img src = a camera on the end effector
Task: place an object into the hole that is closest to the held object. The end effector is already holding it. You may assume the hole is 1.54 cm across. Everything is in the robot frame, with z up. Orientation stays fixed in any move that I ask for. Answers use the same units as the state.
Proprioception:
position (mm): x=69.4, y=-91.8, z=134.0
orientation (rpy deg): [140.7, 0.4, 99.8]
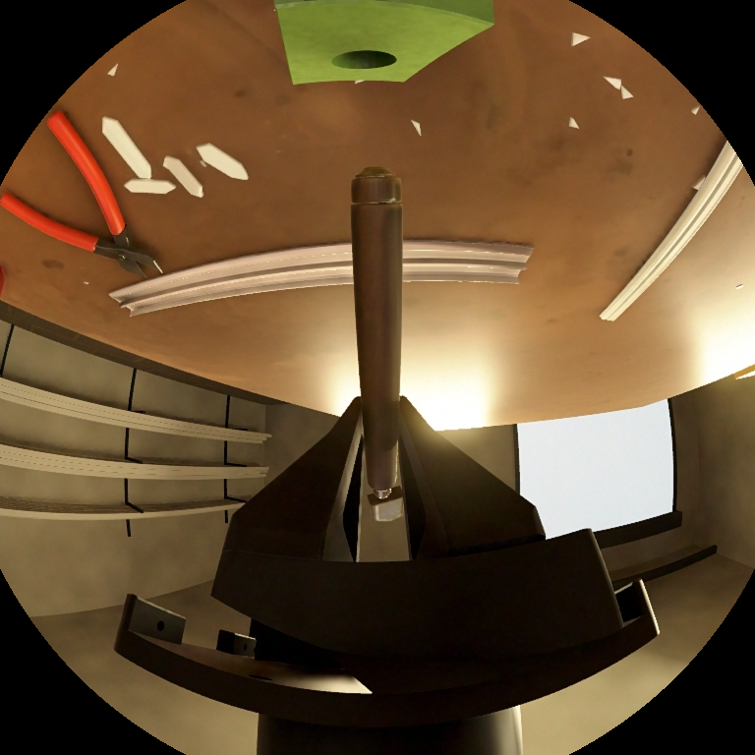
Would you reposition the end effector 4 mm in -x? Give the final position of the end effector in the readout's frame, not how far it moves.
x=65.4, y=-91.8, z=134.0
